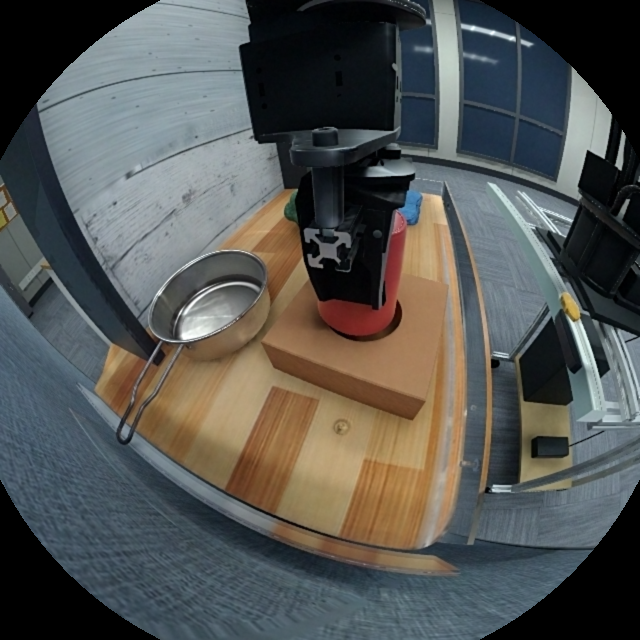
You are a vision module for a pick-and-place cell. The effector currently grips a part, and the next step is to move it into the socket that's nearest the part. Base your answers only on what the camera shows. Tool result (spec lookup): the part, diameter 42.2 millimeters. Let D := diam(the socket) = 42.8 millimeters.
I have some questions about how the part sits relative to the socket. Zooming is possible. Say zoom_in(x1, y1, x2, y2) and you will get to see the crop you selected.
zoom_in(280, 240, 440, 400)
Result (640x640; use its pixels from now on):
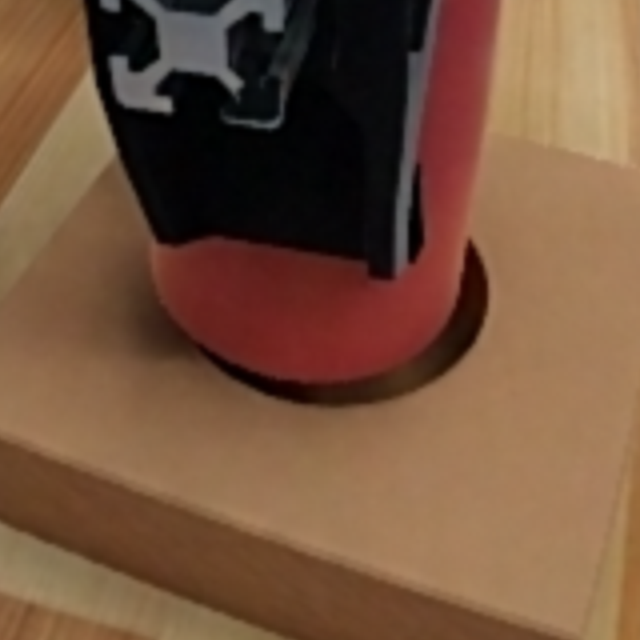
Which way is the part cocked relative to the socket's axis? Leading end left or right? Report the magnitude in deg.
Left, 6 degrees
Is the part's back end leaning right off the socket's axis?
Yes
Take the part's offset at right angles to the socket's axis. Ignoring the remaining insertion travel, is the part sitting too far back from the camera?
Yes.
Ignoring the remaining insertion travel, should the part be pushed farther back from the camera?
No.
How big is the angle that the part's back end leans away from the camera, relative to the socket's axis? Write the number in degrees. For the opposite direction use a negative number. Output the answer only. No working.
-2
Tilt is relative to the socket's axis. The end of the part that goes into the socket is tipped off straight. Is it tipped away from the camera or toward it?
away
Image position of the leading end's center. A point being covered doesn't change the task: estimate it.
(306, 256)
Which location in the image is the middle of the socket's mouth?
(333, 279)
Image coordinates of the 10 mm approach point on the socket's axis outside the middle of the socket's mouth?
(334, 226)
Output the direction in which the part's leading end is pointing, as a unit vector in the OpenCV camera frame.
[0.02, 0.63, 0.78]
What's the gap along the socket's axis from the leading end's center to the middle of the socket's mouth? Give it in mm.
3.0 mm
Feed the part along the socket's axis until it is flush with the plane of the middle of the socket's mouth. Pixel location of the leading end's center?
(306, 271)
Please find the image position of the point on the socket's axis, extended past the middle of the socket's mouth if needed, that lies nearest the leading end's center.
(333, 264)
